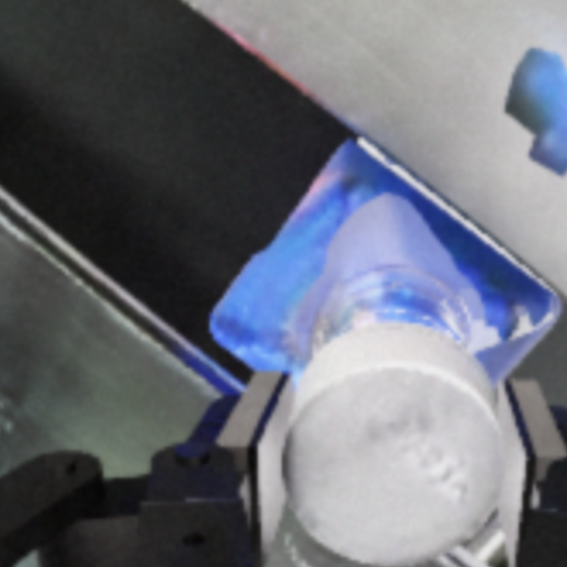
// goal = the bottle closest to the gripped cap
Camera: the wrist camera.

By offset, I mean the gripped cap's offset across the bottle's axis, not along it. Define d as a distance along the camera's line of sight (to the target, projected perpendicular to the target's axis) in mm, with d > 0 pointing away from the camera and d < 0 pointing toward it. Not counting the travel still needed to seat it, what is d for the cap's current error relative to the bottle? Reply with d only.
3.1
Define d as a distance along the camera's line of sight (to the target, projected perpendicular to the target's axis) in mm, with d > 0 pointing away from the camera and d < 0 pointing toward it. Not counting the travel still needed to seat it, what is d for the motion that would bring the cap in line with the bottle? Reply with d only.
-3.1
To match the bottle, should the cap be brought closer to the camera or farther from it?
Closer
